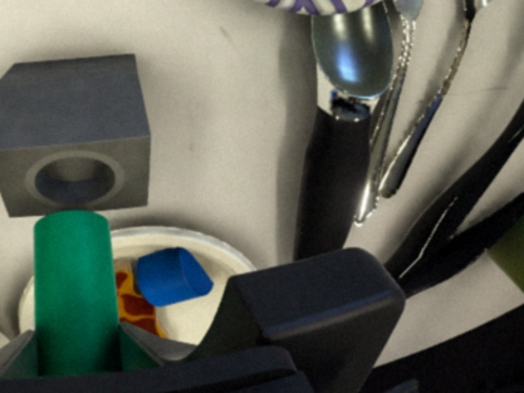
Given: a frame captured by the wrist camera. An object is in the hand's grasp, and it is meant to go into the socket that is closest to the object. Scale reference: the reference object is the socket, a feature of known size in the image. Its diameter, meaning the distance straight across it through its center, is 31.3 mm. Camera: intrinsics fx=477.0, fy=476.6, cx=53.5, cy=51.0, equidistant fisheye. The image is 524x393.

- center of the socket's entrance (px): (75, 181)
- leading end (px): (71, 226)
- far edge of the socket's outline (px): (75, 203)
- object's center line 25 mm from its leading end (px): (74, 287)
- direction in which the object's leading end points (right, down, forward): [-0.03, -0.69, 0.73]
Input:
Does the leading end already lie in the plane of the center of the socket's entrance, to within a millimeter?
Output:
no
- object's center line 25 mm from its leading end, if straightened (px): (73, 285)
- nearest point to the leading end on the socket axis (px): (76, 212)
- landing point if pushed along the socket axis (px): (70, 197)
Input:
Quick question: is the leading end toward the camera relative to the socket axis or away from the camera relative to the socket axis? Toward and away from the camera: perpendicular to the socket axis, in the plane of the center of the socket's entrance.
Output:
away
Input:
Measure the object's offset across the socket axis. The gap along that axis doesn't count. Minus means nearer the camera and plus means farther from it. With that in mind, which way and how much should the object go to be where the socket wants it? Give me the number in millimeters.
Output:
-10.8 mm
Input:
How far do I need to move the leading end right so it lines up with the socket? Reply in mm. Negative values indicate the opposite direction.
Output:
+2.2
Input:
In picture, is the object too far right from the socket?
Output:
No
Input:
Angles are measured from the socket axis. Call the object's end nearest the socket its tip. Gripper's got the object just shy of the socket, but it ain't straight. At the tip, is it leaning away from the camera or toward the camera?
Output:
Toward
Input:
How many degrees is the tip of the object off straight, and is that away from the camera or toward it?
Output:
5°, toward the camera
